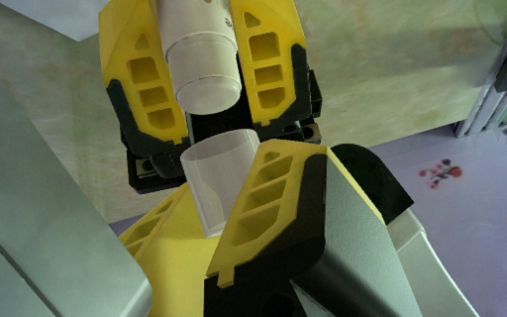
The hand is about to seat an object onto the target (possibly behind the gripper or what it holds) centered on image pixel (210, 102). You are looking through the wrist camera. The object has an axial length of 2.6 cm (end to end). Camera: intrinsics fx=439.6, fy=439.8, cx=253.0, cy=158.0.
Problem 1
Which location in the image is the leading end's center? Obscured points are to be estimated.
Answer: (218, 145)
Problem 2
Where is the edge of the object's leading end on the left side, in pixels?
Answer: (180, 158)
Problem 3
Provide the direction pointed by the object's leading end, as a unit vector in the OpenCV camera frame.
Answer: [-0.34, -0.92, 0.20]
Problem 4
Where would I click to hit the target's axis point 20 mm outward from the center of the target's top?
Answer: (222, 159)
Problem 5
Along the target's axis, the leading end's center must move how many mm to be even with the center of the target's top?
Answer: 15 mm
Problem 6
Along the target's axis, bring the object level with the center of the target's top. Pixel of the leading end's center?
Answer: (209, 103)
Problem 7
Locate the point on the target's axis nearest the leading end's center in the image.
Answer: (219, 145)
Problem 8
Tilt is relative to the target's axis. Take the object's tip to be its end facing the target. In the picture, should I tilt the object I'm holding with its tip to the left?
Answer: No
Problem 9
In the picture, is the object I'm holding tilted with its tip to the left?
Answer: Yes
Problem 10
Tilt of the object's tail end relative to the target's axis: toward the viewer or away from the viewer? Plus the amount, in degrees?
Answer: 7 degrees away
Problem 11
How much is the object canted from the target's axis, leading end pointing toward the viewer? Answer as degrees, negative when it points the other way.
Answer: 7
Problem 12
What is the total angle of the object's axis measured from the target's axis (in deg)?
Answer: 10
